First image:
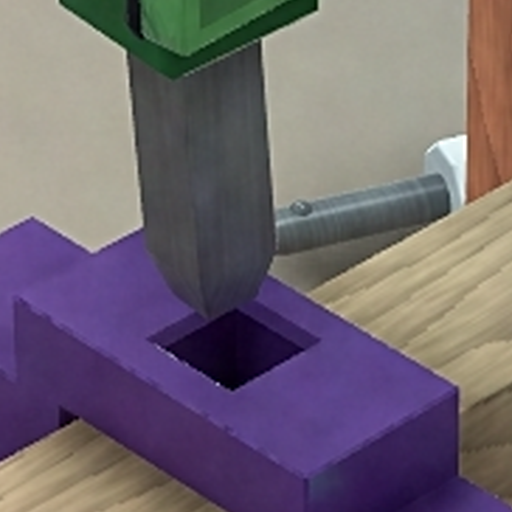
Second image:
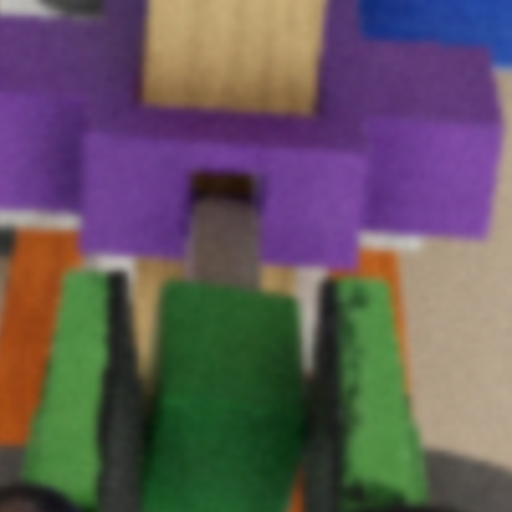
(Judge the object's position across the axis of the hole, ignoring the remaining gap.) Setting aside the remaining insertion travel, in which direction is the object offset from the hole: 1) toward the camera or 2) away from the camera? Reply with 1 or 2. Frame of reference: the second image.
1
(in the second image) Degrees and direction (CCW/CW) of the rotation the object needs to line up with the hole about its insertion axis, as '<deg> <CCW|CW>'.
6 CCW
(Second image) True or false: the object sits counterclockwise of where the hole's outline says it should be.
False.
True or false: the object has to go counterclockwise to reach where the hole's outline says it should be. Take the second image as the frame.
True.
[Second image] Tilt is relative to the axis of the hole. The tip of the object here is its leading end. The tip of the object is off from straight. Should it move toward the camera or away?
toward
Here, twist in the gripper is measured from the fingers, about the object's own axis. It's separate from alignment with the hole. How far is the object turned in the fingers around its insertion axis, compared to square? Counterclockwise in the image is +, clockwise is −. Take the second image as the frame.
-7°
